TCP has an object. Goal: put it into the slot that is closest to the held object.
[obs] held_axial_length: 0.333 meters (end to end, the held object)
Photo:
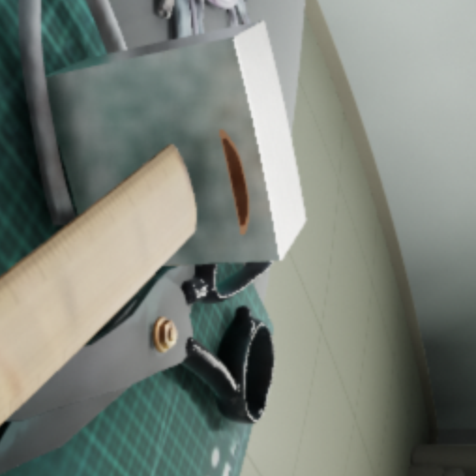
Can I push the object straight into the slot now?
Not yet. Tilt the object's tail end 3.4° toward the top of the picture, pivoting on its leading end. Move the object 10.1 mm right and 1.4 mm toward the bottom of the picture. Then guide it straight in.

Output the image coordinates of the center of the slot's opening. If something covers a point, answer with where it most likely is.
(238,182)

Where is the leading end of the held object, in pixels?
(186,187)

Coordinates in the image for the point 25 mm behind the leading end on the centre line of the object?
(148,223)

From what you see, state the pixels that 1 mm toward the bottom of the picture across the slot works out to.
3.1

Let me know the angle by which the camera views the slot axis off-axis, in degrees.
26.0°

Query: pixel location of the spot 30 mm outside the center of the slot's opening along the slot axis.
(204,218)

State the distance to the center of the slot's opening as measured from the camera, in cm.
23.7 cm

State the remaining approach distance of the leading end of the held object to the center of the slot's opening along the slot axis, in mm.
18.5 mm

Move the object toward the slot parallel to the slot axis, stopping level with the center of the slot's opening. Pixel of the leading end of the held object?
(208,167)
